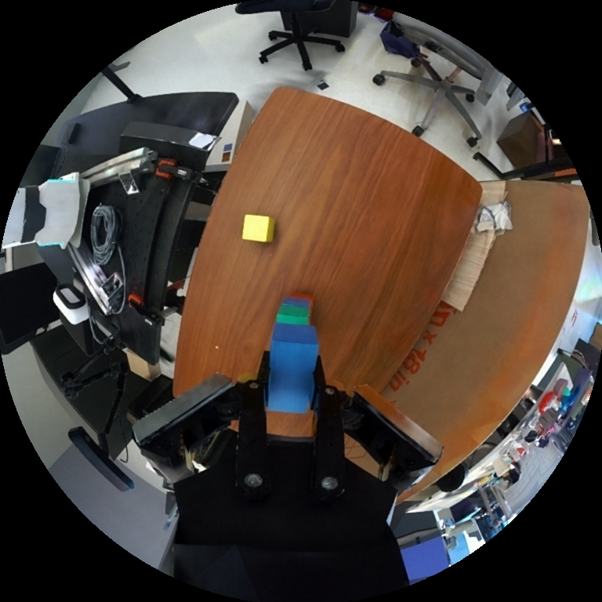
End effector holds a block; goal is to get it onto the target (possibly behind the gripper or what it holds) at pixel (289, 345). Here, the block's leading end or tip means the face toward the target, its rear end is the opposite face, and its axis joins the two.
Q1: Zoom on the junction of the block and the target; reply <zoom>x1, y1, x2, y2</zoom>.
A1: <zoom>240, 260, 410, 430</zoom>
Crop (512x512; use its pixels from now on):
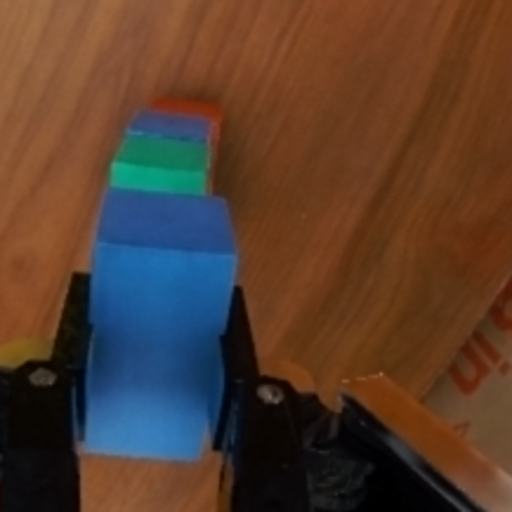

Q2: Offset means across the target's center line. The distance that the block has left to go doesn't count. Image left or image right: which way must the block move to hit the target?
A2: Image left

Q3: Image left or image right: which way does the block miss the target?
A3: Image right

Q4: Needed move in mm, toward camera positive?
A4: -7 mm

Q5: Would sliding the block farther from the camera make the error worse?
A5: No

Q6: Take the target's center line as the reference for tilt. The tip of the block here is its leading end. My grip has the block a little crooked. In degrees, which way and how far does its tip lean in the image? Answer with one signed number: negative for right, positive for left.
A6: 7°

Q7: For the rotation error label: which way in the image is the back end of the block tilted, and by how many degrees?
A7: Right, 7°

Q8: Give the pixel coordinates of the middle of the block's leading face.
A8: [153, 296]

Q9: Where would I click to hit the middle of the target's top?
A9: [150, 257]

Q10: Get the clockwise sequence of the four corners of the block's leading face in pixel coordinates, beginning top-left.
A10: [104, 184], [225, 196], [194, 387], [92, 378]

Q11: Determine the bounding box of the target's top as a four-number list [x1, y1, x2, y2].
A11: [100, 160, 208, 342]

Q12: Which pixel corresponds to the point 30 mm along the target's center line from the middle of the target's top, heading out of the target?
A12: [133, 309]

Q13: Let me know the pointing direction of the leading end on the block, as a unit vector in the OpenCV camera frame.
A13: [-0.02, -0.30, 0.95]

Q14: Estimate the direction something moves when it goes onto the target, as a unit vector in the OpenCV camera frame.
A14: [0.10, -0.27, 0.96]

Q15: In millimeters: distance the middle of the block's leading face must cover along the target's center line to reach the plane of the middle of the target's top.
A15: 32 mm

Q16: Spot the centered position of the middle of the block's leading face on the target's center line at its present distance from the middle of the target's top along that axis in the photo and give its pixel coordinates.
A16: [131, 314]

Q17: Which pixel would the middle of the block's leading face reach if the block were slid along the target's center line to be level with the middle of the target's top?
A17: [168, 241]
